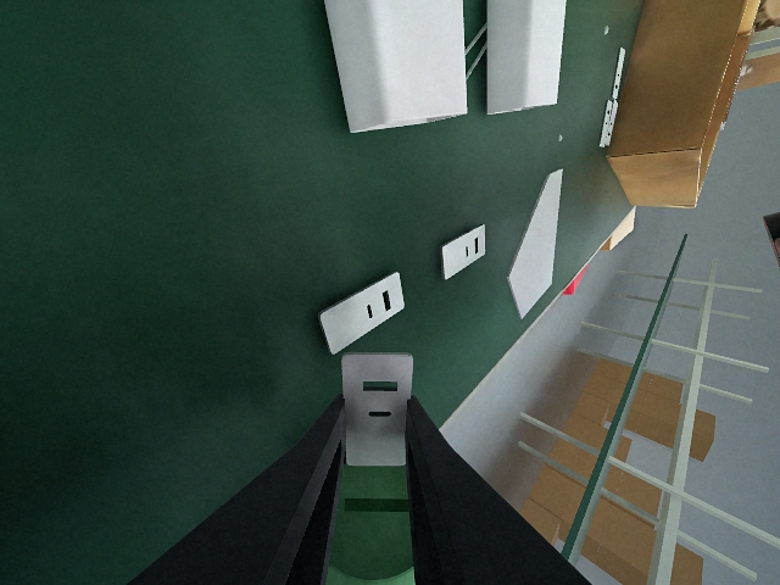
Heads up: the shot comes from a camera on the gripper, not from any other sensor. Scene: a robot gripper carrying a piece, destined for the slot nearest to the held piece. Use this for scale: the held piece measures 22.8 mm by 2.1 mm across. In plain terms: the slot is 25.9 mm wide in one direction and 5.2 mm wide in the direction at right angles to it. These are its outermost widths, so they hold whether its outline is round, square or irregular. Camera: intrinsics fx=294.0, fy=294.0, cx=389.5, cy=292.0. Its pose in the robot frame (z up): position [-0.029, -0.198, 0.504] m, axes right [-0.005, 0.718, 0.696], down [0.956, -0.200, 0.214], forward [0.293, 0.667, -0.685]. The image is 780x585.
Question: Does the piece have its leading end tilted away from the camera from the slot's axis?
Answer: Yes

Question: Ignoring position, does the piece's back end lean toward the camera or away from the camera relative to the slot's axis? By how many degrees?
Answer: Toward, 7°

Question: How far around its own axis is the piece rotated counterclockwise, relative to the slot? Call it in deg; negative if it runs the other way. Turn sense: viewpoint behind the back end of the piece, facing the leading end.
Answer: 2

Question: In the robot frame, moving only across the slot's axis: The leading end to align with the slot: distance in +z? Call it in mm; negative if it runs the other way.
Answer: 2

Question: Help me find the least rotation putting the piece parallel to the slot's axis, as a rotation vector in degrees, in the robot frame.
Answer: [0, -6, -4]

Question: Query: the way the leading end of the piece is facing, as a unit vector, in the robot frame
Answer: [0.99, 0.07, -0.10]

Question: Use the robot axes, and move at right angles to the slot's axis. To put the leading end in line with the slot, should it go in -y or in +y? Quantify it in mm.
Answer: -y, 2 mm

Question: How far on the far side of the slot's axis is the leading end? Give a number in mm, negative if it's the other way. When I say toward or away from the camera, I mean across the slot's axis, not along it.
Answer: 3

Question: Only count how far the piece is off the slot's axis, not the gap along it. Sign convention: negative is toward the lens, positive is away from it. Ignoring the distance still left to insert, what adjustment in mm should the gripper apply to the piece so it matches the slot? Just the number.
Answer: -3
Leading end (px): (376, 463)
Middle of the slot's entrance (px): (376, 504)
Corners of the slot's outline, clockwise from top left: (344, 498), (408, 499), (409, 512), (342, 511)
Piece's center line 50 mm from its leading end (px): (377, 356)
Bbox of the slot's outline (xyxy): [342, 498, 409, 512]
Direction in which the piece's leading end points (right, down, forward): [-0.03, 0.92, 0.40]
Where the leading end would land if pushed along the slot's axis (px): (376, 498)
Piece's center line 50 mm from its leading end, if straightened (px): (375, 346)
